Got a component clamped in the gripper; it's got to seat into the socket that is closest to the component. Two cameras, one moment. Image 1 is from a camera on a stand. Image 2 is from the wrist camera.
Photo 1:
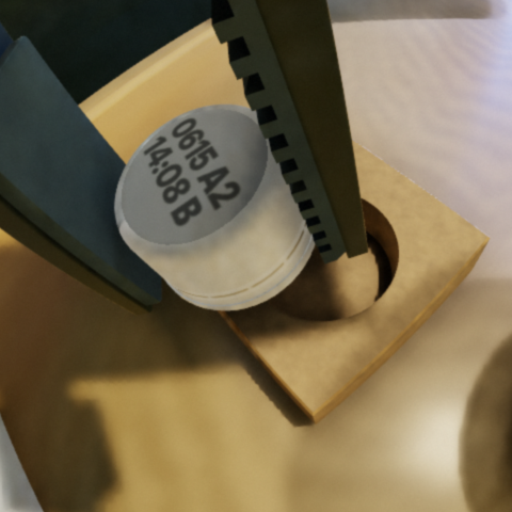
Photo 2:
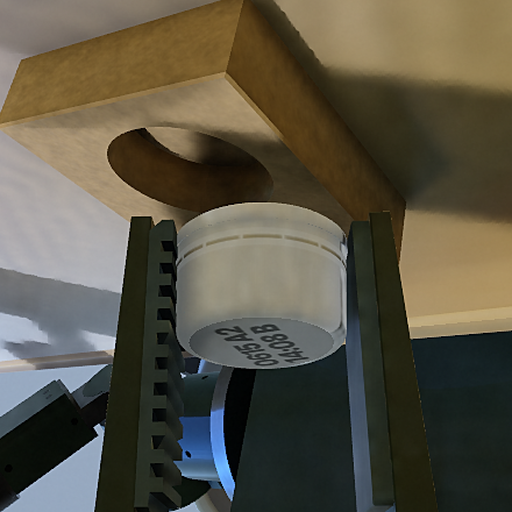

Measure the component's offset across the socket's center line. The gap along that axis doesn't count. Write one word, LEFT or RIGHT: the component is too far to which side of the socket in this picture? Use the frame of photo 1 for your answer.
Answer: LEFT
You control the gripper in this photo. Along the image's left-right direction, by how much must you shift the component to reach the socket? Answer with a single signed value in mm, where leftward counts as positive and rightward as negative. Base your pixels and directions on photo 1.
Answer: -16 mm
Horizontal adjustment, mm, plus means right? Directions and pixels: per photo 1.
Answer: 16 mm
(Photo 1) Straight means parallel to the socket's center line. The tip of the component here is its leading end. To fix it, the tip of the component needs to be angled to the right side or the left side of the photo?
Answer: It needs to be angled to the left side.
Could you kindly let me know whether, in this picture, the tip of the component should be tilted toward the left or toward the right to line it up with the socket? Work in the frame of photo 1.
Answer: The tip should be tilted toward the left.
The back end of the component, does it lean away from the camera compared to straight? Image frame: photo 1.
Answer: No
